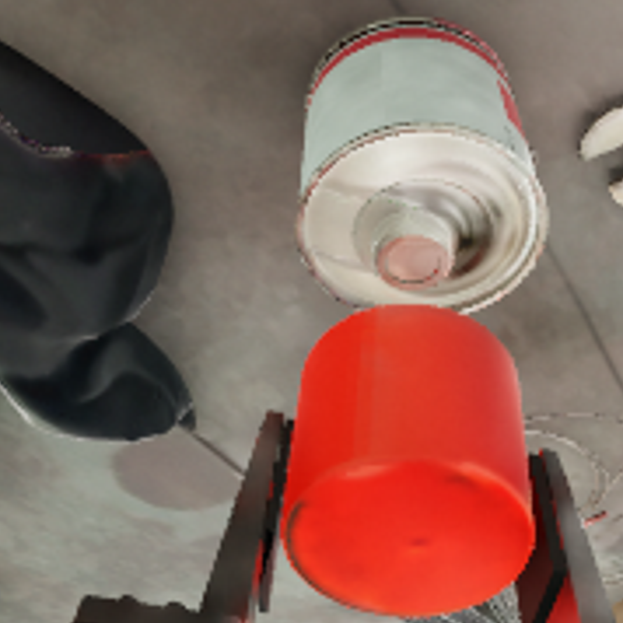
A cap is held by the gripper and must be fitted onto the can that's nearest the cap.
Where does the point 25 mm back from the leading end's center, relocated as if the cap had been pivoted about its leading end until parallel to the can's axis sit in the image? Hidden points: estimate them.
(414, 472)
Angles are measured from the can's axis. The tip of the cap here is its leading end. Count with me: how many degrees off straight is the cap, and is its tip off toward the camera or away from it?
9 degrees, away from the camera.
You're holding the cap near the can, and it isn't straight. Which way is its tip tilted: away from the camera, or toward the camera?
away
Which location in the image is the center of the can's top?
(413, 263)
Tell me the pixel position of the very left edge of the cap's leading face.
(301, 397)
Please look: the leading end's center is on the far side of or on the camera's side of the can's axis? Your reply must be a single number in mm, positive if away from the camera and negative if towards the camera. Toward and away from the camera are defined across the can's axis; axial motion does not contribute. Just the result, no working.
15
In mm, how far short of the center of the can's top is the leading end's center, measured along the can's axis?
34 mm
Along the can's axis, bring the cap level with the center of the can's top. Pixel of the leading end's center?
(404, 303)
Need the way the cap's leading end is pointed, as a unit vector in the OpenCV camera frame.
[0.03, -0.74, 0.67]
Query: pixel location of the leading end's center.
(409, 393)
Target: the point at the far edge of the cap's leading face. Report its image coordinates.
(414, 470)
